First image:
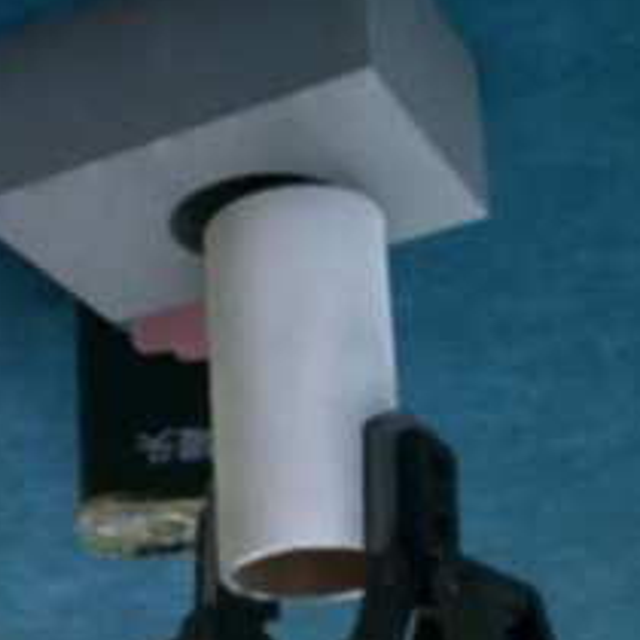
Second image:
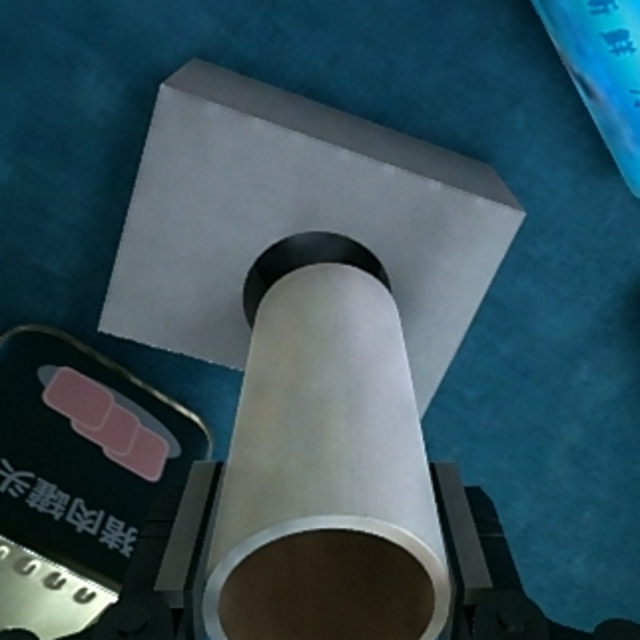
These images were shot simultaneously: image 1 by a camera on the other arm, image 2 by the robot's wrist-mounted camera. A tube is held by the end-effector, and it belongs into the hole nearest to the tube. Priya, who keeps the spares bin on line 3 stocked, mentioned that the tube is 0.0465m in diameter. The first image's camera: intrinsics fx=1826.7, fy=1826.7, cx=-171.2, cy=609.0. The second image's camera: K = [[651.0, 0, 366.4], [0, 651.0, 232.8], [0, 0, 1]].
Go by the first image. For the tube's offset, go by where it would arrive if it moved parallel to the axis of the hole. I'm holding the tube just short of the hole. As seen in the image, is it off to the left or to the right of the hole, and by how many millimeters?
To the right, 8.7 mm

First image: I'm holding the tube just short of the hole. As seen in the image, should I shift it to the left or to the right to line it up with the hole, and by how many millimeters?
To the left, 8.7 mm

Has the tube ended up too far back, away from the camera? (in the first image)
Yes
